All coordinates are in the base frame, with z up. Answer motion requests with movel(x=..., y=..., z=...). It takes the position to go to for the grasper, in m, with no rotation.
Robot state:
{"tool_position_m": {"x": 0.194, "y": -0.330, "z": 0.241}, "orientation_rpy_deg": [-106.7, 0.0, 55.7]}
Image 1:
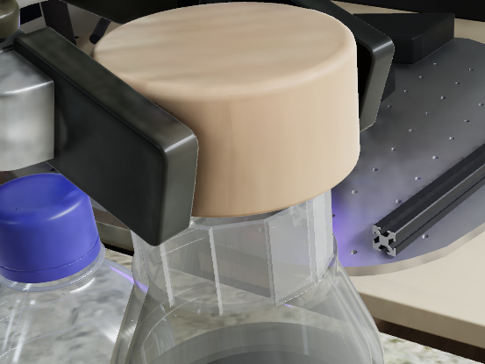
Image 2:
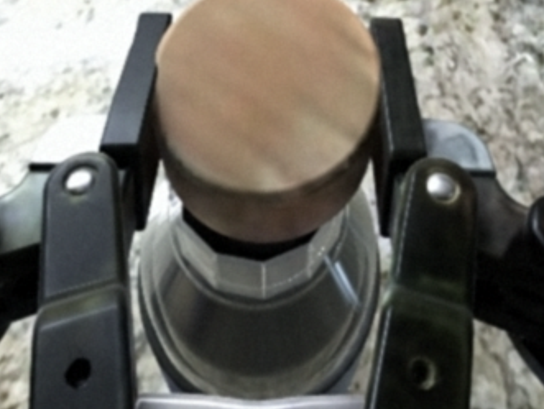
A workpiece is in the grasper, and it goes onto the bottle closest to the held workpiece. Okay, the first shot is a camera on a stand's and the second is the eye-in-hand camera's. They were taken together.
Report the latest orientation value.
[-106.7, 0.0, 55.7]
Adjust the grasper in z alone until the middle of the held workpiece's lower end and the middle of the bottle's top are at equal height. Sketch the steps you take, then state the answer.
Now at {"x": 0.194, "y": -0.330, "z": 0.241}
Move by {"x": 0.000, "y": 0.000, "z": -0.007}
x: 0.194 + 0.000 = 0.194
y: -0.330 + 0.000 = -0.330
z: 0.241 - 0.007 = 0.234
So: movel(x=0.194, y=-0.330, z=0.234)
